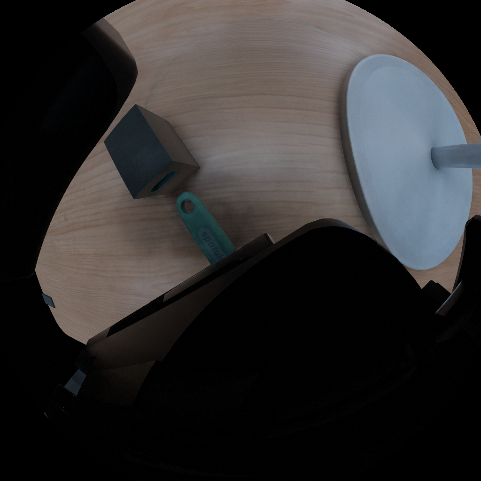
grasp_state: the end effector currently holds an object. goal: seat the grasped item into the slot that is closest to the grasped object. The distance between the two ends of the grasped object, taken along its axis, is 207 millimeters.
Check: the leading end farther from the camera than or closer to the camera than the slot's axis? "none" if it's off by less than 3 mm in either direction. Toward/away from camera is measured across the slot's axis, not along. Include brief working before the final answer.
Leading end at x=181, y=194, slot at x=163, y=181
Gap along the axis ≈ 10.7 mm
Pushed straight in, it lands at x=171, y=179
Its miss has a component of 2.4 px farther from the camera
Scale that way ≈ 0.57 px/mm
Offset = 2.4 / 0.57 = 4.2 mm
Answer: Farther
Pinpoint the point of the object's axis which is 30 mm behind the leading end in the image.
x=210, y=238
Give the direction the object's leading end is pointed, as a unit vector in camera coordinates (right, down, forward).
[-0.54, -0.82, -0.18]
